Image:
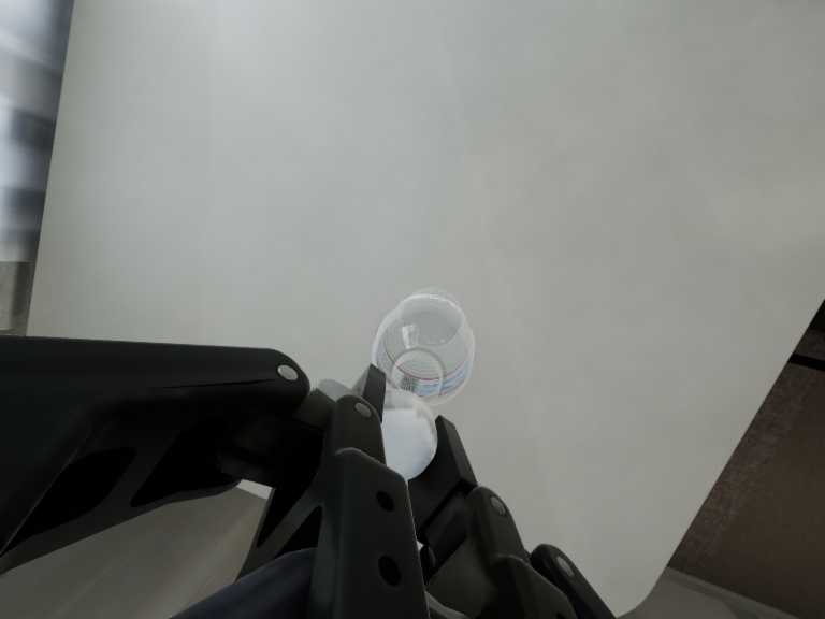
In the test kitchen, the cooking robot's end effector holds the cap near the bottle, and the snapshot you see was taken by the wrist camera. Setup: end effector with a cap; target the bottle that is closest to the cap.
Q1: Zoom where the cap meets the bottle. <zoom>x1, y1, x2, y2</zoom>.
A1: <zoom>320, 340, 480, 500</zoom>
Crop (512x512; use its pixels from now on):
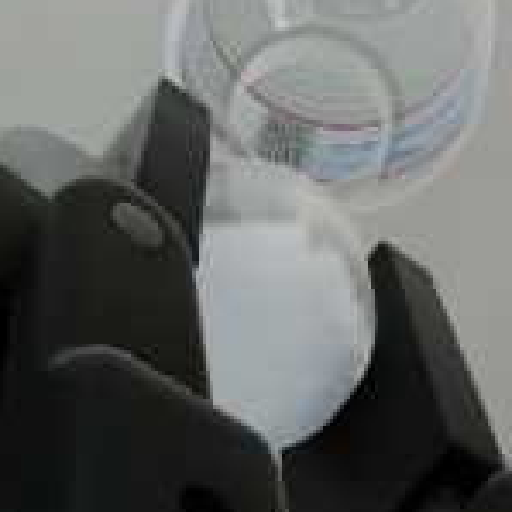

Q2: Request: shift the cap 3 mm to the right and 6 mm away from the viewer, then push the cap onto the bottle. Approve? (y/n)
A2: No. That move goes the wrong way. Swing the cap's tail end 9° to the left and 3° away from the viewer, pivoting on its leading end. Move the cap 3 mm to the right and 6 mm toward the viewer. Then guide it straight on.
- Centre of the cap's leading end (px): (238, 279)
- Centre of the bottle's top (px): (305, 140)
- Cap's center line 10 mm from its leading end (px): (239, 330)
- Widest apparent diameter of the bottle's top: 164 px
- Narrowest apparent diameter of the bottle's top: 152 px
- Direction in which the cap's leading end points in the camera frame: [-0.06, -0.14, 0.99]
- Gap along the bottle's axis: 30 mm
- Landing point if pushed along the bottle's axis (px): (271, 171)
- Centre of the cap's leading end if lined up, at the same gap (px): (280, 241)
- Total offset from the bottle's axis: 7 mm
